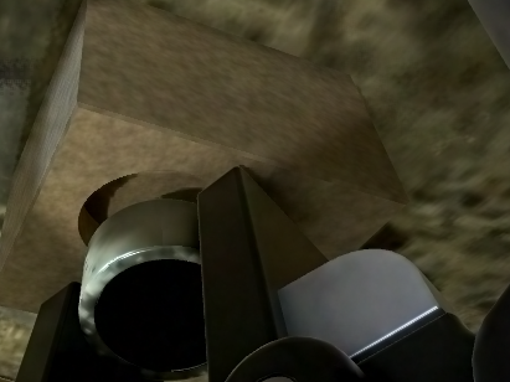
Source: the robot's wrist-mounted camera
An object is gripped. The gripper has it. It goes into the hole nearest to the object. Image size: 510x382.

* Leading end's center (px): [164, 264]
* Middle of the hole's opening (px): [158, 226]
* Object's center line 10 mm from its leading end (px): [167, 313]
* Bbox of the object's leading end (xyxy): [85, 197, 244, 325]
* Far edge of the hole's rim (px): [161, 273]
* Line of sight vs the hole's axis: 52°
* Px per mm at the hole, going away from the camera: 4.1
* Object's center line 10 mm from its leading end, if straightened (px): [167, 327]
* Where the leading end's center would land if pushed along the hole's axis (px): [162, 239]

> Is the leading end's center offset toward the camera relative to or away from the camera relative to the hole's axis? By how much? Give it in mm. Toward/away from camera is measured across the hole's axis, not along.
Away, 3.3 mm

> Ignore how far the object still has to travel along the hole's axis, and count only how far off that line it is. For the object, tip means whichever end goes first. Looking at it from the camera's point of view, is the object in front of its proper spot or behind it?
behind

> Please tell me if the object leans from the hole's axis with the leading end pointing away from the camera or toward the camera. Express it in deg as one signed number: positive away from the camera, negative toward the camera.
16

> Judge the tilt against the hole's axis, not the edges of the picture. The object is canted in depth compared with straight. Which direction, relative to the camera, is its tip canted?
Away from the camera
